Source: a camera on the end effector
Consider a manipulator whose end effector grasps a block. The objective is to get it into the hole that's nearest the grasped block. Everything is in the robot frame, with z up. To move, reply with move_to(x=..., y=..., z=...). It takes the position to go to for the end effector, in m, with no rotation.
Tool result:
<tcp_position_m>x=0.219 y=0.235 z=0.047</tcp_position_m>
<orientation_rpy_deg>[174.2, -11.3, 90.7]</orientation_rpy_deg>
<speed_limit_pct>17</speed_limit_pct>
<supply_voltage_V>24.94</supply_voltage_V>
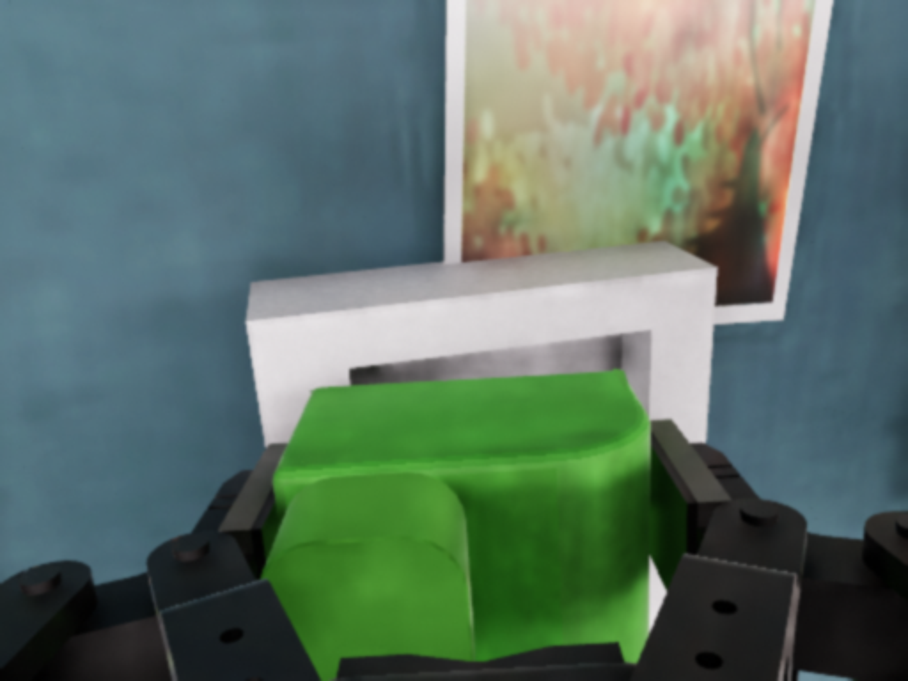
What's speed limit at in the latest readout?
17%
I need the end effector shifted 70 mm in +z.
move_to(x=0.219, y=0.235, z=0.117)
